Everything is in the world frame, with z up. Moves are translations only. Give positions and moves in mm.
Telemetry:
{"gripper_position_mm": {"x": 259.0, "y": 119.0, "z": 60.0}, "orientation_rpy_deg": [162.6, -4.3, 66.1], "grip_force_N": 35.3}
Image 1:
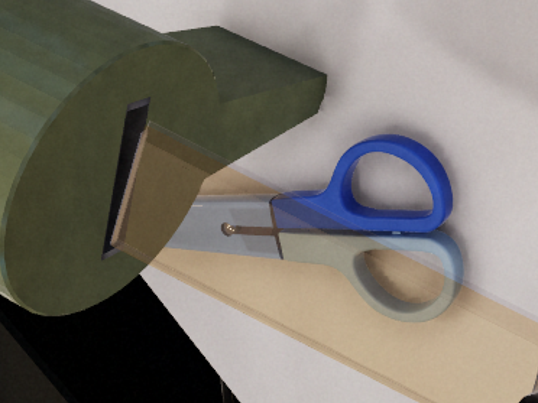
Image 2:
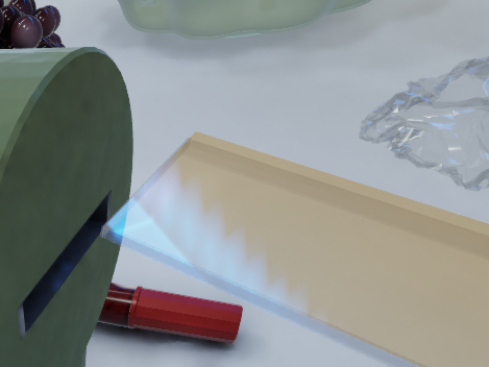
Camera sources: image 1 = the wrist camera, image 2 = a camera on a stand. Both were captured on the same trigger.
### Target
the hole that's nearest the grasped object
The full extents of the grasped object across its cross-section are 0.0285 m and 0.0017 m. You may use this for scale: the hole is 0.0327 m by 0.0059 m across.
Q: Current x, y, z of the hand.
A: {"x": 259.0, "y": 119.0, "z": 60.0}
